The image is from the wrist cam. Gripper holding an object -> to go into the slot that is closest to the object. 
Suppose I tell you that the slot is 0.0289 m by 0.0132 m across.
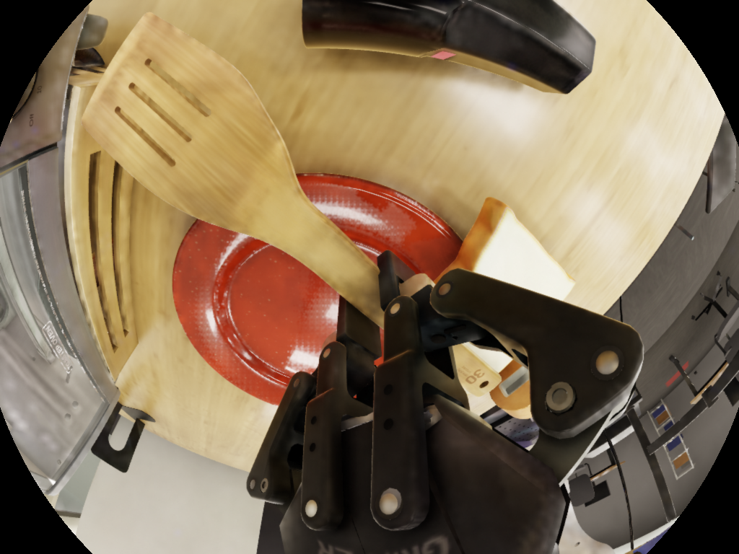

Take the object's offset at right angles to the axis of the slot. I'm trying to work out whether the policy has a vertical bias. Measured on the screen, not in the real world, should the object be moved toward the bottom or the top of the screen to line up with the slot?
Top

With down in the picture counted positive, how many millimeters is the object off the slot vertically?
4.9 mm

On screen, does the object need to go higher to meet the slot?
Yes

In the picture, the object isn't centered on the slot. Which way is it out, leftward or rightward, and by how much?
Leftward, 18.5 mm
